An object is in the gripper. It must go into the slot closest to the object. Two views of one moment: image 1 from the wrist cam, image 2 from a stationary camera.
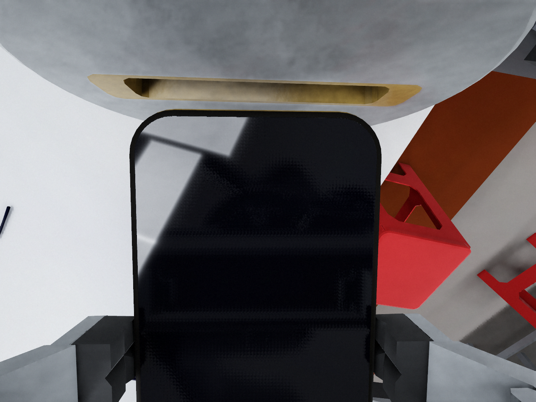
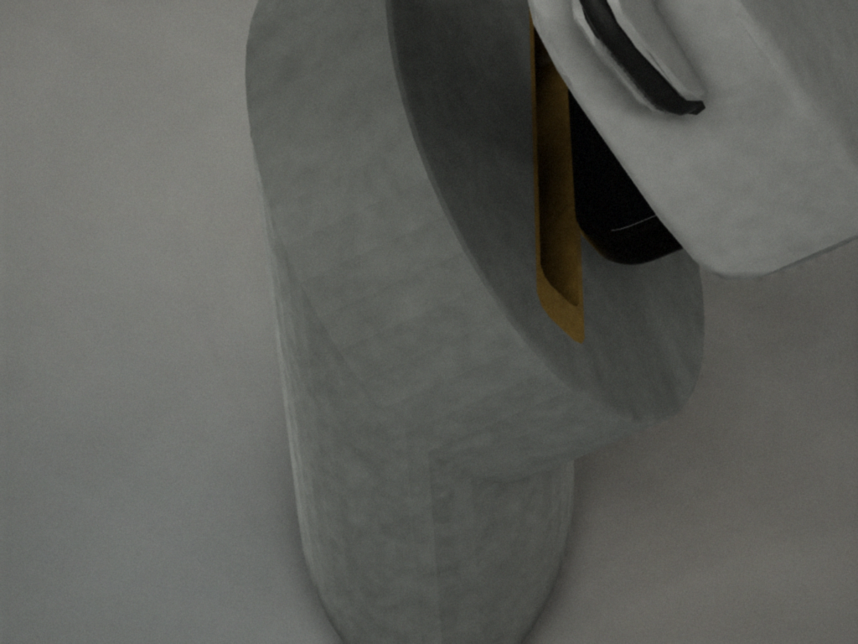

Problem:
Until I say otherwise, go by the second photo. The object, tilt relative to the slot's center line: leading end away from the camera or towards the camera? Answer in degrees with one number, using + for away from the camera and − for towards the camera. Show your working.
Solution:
If it were straight, the object would be seen about 67° from end-on
It's seen about 70° from end-on
Its back end leans 70 - 67 = 3° away from the camera, so its leading end points towards the camera
=> -3
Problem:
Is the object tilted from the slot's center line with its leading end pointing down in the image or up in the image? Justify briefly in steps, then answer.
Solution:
Leading end at (577, 140)
10 mm back along its center line: (619, 122)
If it were straight, that would be at (618, 120)
The difference has a component of 1.7 px down in the image
At about 4.9 px/mm, that's 1.7 / 4.9 = 0.3 mm
Its back end leans asin(0.3 / 10) = 2° that way, so its leading end points up in the image
=> up
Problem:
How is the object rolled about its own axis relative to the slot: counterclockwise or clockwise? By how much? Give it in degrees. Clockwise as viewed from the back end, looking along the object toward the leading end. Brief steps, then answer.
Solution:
Across its leading end, its midline runs from (566, 127) to (589, 153)
Matched to the slot, that would run from (566, 126) to (589, 153)
So it's rolled about 1° counterclockwise
=> counterclockwise, 1°
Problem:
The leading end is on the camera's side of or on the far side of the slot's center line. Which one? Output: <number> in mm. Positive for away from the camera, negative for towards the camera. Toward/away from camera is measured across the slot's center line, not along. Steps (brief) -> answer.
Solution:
The second photo: leading end at (577, 140), slot at (555, 154)
The first photo: leading end at (257, 112), slot at (259, 92)
Let g be the gap along the axis, d the offset away from the second photo's camera, and s the offset downward in the second photo
s ≈ -0.8 mm
In the second photo it looks 5.4 mm out along the axis: 0.92 g + 0.39 d = 5.4
In the first photo it looks -0.5 mm across the axis (right is positive): 0.73 d - 0.68 s = -0.5
Solving: g = 6.5 mm, d = -1.4 mm
=> -1.4
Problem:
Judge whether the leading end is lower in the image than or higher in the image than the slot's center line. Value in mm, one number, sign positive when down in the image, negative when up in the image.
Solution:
-0.8
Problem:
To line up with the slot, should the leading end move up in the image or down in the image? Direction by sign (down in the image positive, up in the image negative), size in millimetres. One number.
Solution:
+0.8
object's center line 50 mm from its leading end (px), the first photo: (256, 279)
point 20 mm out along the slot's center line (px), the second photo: (637, 116)
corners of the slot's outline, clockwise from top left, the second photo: (533, 6), (569, 44), (579, 312), (540, 275)
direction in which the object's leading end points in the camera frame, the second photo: [-0.85, 0.35, 0.40]
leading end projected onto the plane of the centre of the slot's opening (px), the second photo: (551, 152)
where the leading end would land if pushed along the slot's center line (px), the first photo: (257, 90)
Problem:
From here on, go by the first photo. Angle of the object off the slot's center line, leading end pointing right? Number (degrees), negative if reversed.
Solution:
0
